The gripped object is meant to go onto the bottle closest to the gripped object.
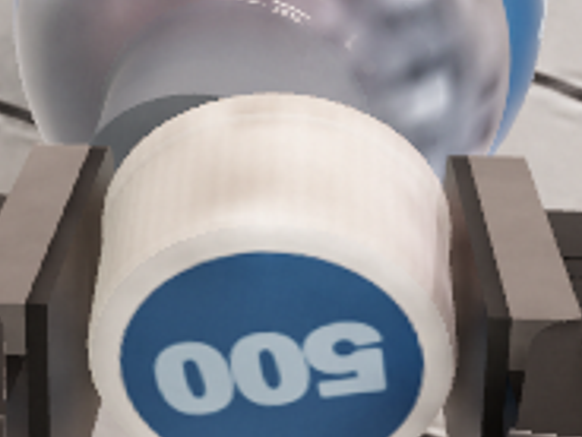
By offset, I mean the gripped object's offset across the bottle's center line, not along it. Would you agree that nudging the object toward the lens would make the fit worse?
Yes
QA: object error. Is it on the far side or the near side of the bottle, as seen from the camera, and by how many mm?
Near side, 3.8 mm
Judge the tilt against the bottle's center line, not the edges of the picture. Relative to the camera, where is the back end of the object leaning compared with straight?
Away from the camera
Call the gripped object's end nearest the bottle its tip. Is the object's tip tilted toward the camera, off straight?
Yes.
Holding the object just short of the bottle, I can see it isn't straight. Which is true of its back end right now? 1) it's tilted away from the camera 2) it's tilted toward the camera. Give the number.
1
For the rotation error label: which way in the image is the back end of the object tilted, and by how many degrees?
Right, 8.6°
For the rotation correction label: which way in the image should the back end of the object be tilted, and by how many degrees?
Left, 8.6°
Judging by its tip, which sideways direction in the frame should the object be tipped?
Right
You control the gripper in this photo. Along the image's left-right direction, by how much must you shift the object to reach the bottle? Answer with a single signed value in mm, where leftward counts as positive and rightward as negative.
+6.9 mm
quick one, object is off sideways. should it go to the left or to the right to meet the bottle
to the left
